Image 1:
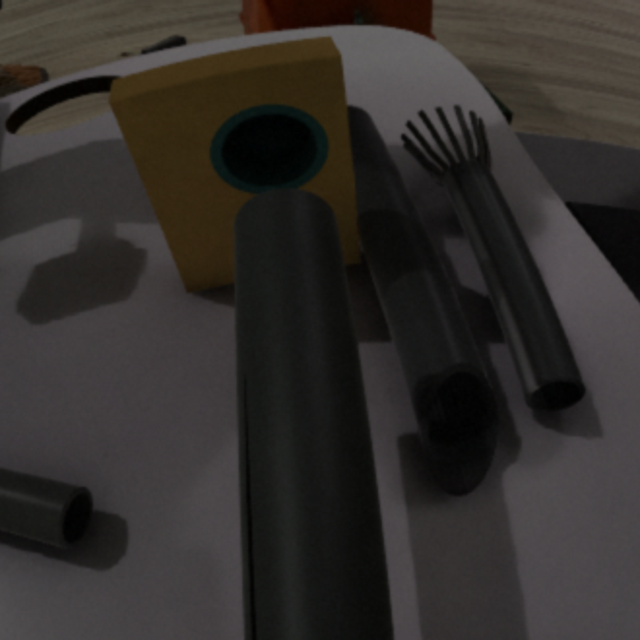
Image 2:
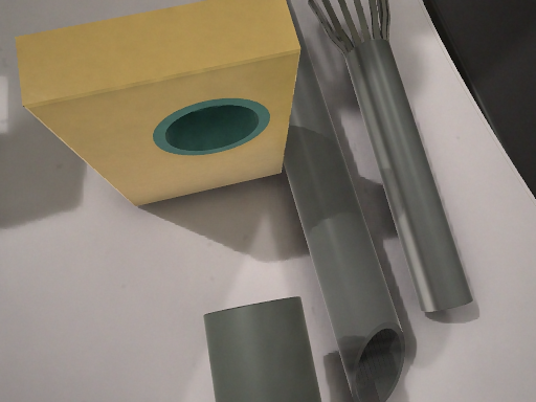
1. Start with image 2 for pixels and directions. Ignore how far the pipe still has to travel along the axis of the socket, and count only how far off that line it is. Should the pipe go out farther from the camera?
Yes
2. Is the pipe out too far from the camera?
No
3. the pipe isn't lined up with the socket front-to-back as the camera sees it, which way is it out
forward, toward the camera
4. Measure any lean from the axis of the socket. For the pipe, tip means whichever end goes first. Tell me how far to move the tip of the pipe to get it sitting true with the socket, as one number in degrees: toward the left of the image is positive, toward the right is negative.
3°
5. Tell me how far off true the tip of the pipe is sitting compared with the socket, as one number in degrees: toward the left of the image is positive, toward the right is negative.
-3°
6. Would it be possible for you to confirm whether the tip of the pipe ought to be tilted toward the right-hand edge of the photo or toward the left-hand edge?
It ought to be tilted toward the left-hand edge.
